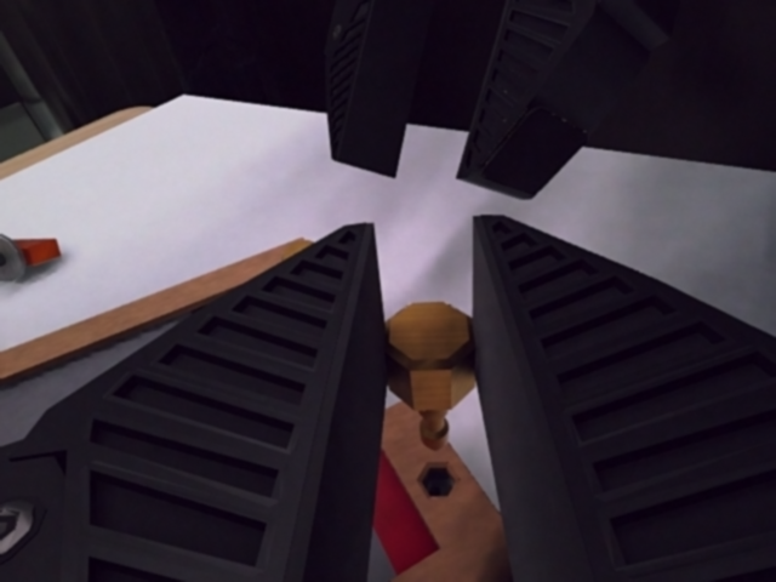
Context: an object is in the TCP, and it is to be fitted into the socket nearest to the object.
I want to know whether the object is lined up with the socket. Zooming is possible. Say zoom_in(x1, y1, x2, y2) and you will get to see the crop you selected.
zoom_in(340, 320, 540, 520)
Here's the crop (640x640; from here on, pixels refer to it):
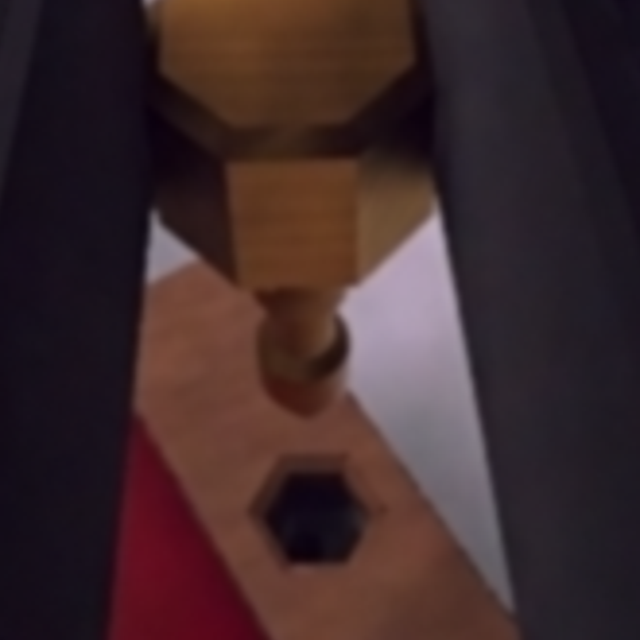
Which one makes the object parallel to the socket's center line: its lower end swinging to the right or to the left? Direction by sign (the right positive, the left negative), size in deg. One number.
+1
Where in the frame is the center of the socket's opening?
(316, 510)
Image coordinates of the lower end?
(306, 402)
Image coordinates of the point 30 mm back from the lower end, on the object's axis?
(289, 111)
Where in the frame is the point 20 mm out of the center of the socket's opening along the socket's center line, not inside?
(302, 362)
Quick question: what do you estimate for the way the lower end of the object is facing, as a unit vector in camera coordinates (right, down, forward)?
[0.10, 0.74, 0.67]
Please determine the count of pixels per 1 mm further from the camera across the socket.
13.2
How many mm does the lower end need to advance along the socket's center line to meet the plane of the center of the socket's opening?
15 mm
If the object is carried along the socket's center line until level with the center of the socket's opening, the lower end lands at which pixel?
(316, 509)
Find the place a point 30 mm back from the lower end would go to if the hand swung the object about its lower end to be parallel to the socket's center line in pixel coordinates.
(278, 109)
